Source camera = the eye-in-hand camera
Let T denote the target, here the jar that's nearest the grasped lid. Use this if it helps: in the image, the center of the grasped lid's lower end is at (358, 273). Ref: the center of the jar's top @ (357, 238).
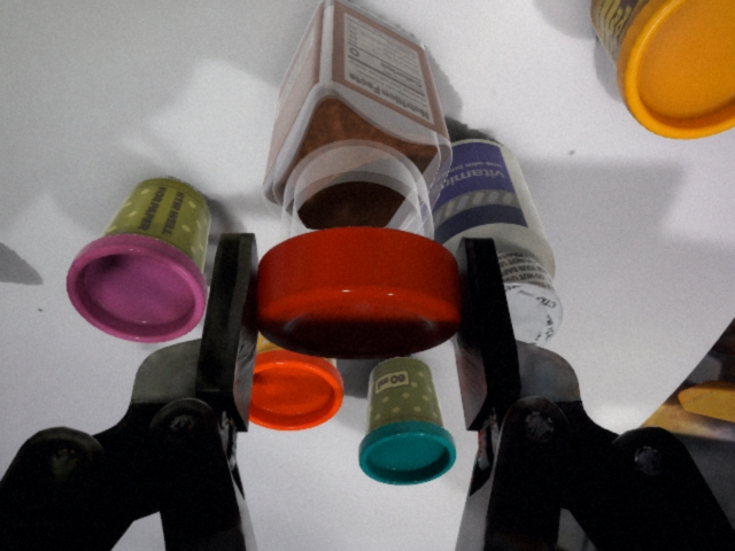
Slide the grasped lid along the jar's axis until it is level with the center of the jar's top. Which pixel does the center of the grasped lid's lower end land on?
(357, 229)
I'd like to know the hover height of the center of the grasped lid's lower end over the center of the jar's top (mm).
16.3
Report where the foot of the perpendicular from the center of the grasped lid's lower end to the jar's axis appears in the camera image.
(358, 283)
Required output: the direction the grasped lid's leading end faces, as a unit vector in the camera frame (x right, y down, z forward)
[-0.01, -0.91, 0.41]
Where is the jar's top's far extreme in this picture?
(358, 295)
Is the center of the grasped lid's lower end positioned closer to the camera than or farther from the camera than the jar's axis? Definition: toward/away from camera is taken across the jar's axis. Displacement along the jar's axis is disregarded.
closer
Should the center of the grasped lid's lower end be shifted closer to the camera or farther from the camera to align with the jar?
farther
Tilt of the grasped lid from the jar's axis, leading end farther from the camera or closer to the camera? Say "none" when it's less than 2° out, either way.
closer
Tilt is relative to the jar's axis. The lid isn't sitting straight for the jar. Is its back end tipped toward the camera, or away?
Away
